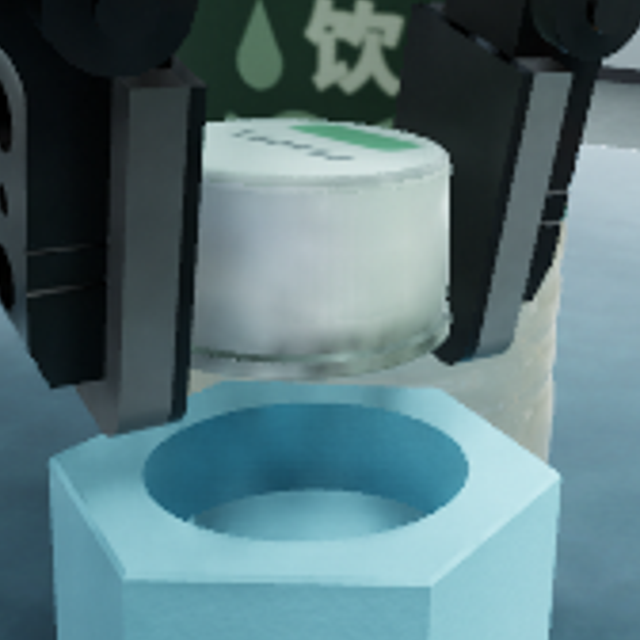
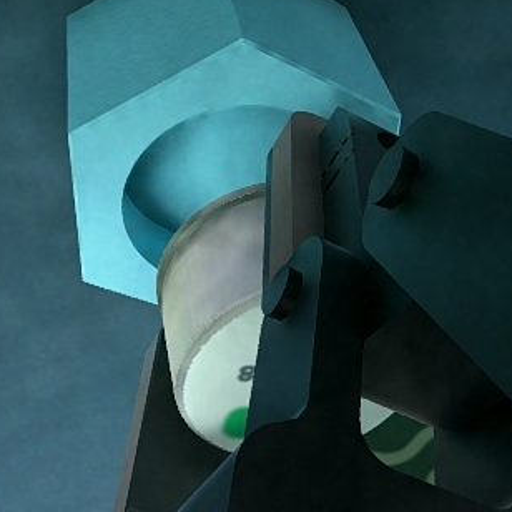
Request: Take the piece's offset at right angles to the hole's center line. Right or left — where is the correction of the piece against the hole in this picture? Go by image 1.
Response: Right

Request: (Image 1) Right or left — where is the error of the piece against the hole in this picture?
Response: Left

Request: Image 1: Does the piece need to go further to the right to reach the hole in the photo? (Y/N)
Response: Y

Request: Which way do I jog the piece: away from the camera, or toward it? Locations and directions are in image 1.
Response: toward

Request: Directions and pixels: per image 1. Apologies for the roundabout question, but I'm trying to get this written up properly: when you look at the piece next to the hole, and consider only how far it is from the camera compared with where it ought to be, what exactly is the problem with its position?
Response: It's too far from the camera

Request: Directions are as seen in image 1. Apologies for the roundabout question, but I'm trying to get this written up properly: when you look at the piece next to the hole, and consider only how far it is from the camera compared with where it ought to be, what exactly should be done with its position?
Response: Move it closer to the camera
